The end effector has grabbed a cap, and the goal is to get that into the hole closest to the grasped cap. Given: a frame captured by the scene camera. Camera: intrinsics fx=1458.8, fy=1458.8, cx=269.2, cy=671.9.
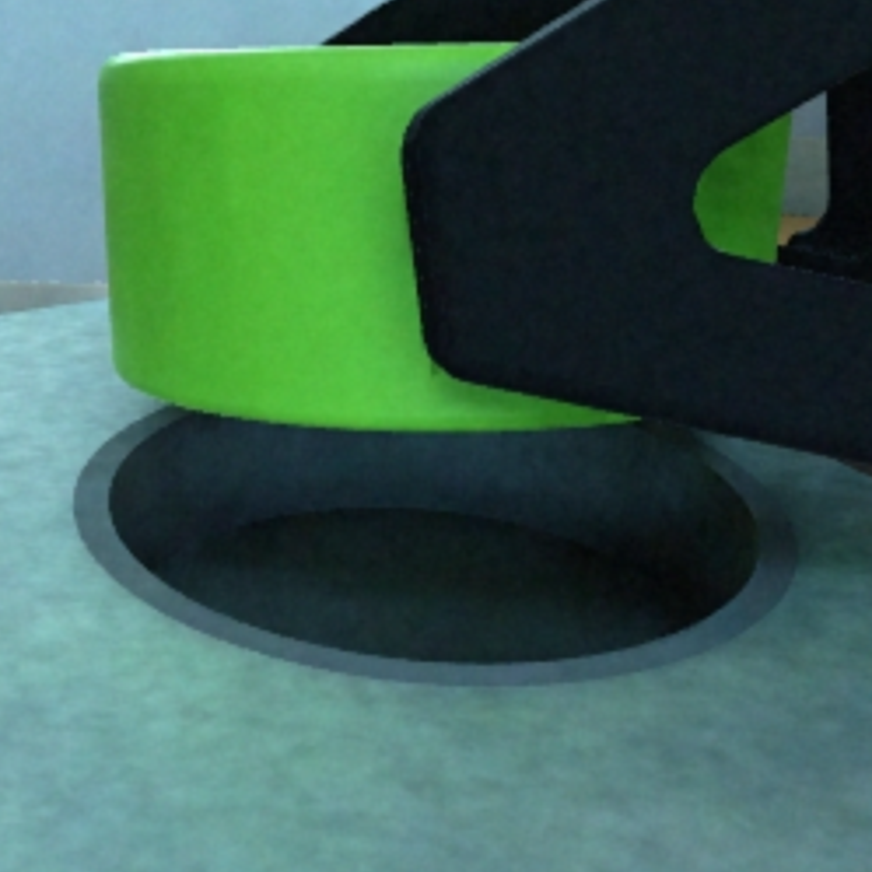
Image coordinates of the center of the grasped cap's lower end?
(430, 363)
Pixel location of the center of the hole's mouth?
(429, 496)
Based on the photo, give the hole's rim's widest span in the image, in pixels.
653 px
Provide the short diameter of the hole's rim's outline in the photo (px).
277 px
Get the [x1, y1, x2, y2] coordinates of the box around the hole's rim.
[110, 382, 760, 663]
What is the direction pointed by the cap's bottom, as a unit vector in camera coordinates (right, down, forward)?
[0.01, 0.93, 0.38]
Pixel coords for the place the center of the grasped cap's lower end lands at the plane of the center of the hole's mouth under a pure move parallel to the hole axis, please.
(420, 474)
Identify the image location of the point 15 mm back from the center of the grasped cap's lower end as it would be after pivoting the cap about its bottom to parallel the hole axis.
(449, 160)
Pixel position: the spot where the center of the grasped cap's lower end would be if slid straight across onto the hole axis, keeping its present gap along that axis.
(440, 383)
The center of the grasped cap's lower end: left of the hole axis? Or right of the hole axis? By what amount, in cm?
Left, 0.1 cm
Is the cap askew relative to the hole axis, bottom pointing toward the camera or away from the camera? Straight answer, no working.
Toward
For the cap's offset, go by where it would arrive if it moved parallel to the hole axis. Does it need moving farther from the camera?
No.
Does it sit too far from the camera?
Yes.
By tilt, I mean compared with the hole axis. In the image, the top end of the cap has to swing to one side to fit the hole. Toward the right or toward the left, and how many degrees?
Toward the right, 4°
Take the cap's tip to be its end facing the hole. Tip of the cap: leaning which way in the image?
Right
